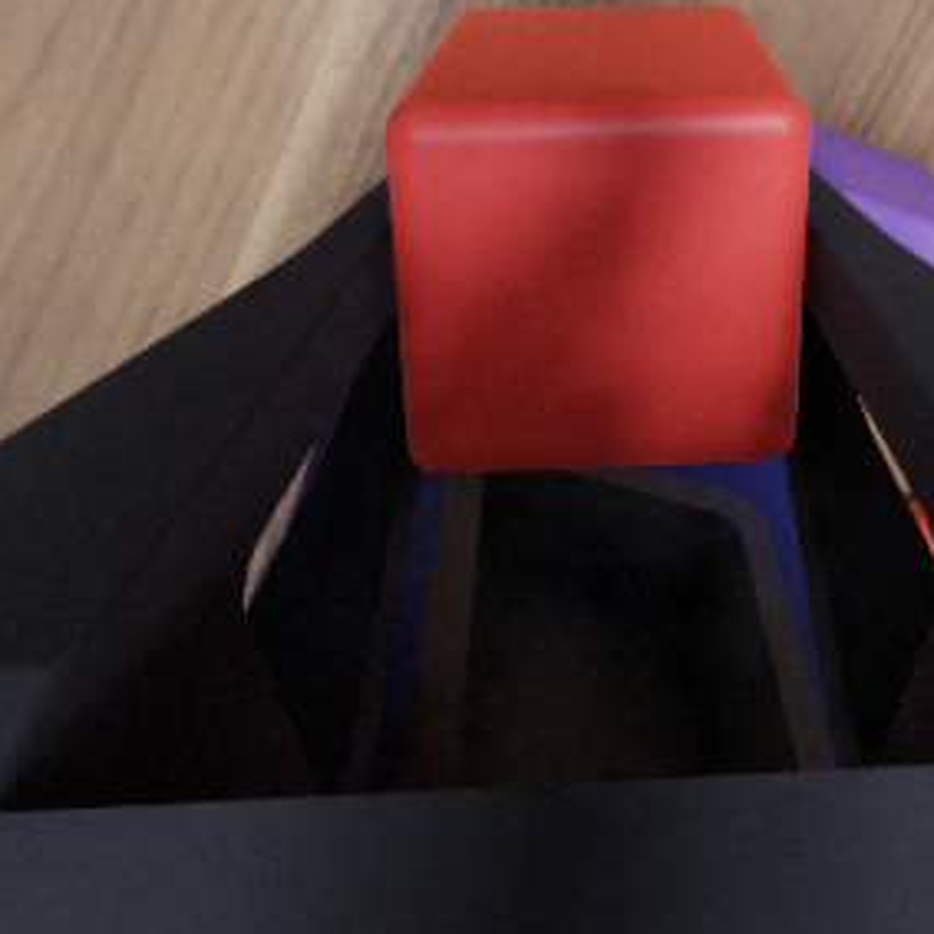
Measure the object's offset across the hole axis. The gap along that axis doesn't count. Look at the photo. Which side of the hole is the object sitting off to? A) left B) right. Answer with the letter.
A

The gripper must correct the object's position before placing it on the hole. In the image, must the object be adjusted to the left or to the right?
To the right

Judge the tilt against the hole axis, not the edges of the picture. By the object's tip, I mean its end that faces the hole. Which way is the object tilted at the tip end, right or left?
Right

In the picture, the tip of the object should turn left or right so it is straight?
left

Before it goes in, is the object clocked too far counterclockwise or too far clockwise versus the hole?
clockwise

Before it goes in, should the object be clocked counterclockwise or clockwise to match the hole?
counterclockwise

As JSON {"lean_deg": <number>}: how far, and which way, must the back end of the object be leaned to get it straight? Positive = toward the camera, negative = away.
{"lean_deg": -9}

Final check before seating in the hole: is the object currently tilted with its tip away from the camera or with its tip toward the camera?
It is tilted with its tip 9° away from the camera.
